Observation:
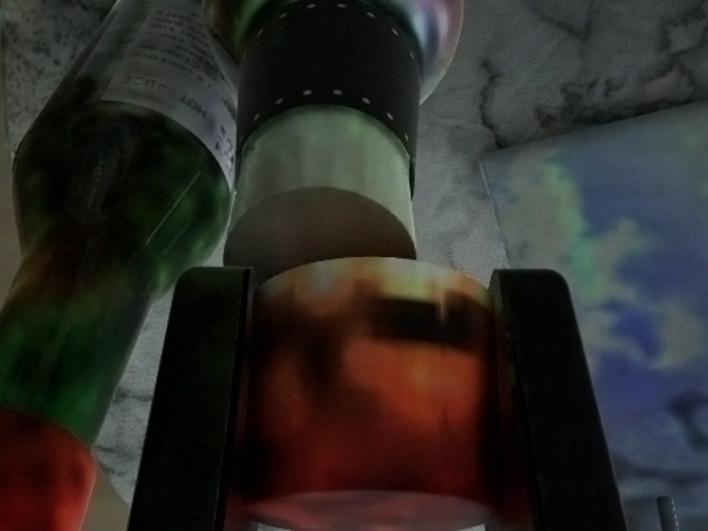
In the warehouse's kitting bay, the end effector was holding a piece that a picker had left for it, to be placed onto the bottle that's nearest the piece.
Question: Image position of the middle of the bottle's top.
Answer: (320, 269)
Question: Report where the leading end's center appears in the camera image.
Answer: (371, 314)
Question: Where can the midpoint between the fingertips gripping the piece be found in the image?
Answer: (368, 319)
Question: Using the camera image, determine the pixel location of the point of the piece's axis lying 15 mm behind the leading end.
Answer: (371, 464)
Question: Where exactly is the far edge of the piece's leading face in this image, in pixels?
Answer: (368, 359)
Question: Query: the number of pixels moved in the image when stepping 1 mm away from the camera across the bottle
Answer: 7.2
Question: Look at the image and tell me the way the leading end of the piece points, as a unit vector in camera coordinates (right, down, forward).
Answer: [0.01, -0.88, 0.47]
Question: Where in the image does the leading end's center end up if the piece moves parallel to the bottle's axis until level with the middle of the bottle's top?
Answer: (370, 266)
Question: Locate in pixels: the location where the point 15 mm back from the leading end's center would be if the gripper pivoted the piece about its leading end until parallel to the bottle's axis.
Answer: (375, 431)
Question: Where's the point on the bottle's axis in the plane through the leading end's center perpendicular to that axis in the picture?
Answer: (318, 317)
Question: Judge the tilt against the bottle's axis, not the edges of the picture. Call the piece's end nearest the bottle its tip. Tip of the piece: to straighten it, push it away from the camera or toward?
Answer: Away
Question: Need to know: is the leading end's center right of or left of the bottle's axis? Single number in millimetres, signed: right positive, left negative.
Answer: 5
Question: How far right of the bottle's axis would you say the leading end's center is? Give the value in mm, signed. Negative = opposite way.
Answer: 5
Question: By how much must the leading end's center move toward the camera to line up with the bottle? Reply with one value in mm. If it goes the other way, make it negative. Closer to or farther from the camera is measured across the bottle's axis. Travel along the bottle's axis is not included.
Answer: 0
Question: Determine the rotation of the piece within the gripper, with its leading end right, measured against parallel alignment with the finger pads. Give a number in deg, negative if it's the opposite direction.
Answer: 0.7
